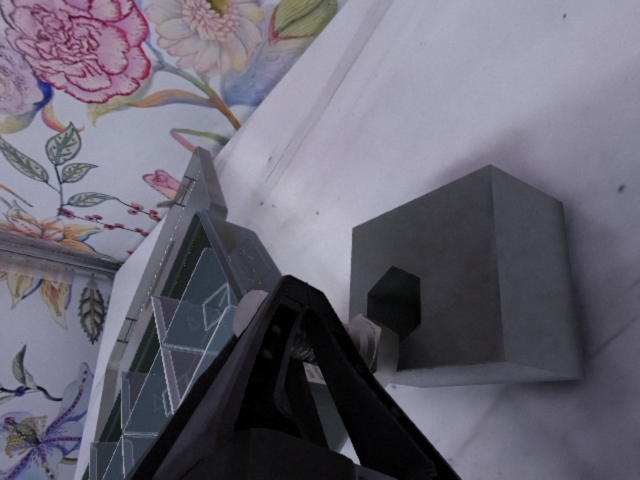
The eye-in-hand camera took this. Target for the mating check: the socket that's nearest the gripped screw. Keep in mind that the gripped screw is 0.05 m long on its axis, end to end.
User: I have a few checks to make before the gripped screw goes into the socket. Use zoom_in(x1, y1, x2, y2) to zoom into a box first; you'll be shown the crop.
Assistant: zoom_in(180, 110, 550, 480)
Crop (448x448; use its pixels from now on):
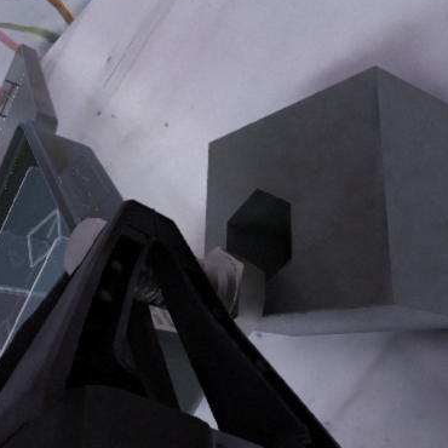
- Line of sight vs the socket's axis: 49 degrees
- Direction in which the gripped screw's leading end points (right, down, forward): [0.78, 0.38, 0.49]
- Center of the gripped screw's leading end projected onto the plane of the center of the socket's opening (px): (252, 305)
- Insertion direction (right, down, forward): [0.82, 0.26, 0.52]
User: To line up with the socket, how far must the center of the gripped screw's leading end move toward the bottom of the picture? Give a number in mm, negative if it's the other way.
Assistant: -18.7
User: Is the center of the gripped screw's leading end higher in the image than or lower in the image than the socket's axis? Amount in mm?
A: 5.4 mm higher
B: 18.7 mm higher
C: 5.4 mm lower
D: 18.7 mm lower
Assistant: D
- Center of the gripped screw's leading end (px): (235, 302)
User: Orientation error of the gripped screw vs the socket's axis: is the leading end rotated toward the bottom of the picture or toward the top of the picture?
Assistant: Down
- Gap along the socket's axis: 6.1 mm
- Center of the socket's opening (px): (256, 238)
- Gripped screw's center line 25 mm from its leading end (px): (163, 276)
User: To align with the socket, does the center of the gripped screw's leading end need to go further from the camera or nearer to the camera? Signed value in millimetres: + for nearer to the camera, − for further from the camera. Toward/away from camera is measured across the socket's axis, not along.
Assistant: -3.3
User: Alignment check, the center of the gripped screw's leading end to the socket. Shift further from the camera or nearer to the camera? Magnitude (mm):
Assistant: 3.3 mm further
